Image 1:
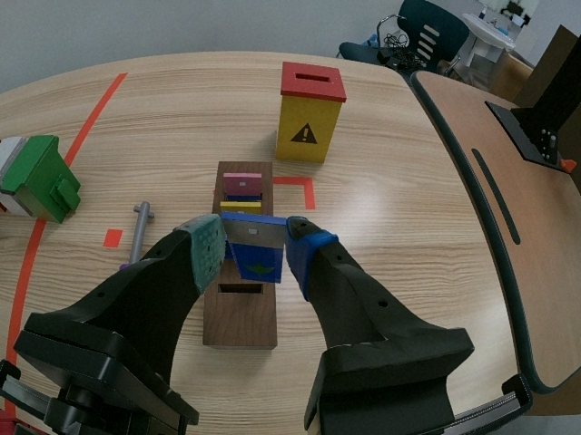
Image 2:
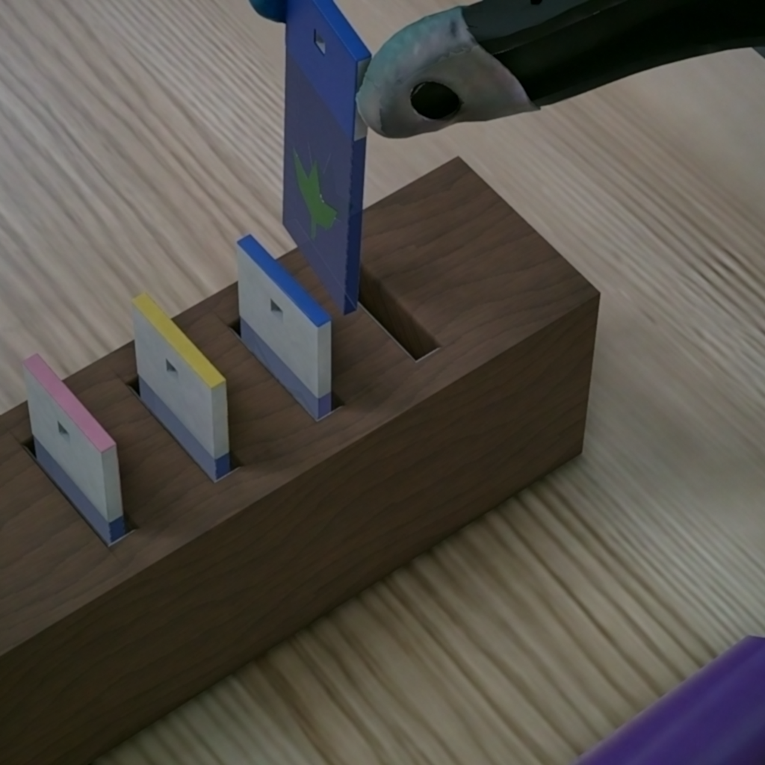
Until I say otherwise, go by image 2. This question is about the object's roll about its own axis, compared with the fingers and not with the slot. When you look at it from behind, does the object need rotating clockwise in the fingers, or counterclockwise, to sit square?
counterclockwise
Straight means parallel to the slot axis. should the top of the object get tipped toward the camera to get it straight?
no
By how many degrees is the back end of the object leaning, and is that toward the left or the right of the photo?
2°, toward the right.
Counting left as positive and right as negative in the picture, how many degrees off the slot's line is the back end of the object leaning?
-2°
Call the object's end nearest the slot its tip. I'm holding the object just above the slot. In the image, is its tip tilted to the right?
No
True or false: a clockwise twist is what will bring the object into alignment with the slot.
False
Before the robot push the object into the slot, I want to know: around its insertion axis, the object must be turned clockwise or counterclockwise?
Counterclockwise
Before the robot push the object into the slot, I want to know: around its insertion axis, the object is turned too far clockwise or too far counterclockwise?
Too far clockwise
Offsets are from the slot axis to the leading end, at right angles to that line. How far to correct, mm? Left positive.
-13 mm
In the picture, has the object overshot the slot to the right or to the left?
It has overshot to the left.
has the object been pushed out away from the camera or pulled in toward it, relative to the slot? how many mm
pushed out away from the camera, 7 mm
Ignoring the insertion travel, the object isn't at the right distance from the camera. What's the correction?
Bring it closer to the camera.
